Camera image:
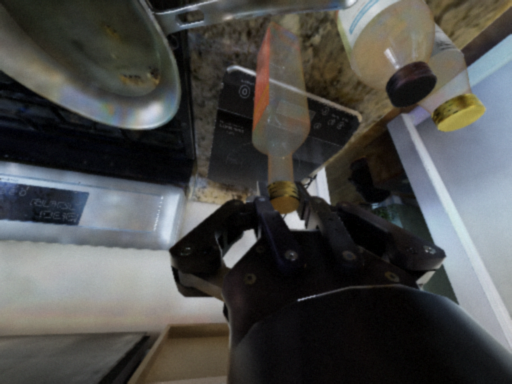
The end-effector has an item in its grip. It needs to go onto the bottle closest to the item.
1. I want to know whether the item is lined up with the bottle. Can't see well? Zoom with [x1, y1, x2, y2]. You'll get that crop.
[220, 150, 320, 250]
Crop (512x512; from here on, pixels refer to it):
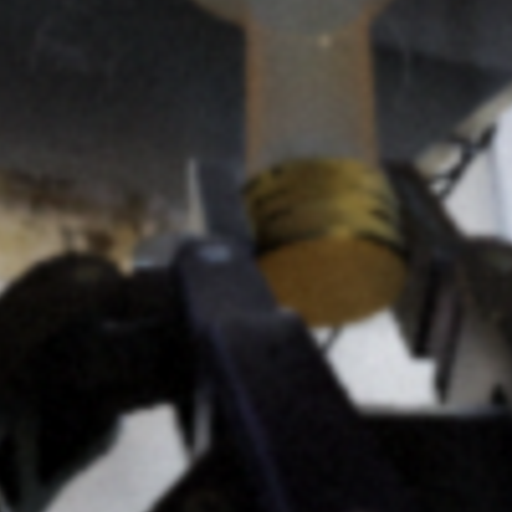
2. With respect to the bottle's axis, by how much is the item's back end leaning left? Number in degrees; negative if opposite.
-6
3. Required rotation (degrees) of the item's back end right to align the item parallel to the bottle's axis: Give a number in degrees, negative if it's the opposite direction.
-6
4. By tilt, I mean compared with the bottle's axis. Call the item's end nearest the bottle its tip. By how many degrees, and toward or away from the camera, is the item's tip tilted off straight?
12 degrees, away from the camera.
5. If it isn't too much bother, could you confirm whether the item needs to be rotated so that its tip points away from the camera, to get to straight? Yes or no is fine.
No
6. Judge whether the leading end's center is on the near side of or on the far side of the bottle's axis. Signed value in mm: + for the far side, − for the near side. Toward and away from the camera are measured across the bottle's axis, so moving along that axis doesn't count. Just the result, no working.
-1.8
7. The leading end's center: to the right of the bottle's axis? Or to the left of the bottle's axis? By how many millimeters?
Left, 0.3 mm
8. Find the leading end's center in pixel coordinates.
(310, 212)
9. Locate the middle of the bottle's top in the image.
(311, 185)
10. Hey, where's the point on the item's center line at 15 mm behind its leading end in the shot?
(320, 279)
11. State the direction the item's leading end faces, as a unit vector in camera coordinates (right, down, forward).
[-0.03, -0.78, 0.62]
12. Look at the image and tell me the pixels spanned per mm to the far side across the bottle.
2.4
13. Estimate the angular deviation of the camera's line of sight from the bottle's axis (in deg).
62 degrees
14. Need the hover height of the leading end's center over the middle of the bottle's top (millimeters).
6.4 mm
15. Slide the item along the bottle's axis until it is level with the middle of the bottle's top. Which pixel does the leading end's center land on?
(309, 181)
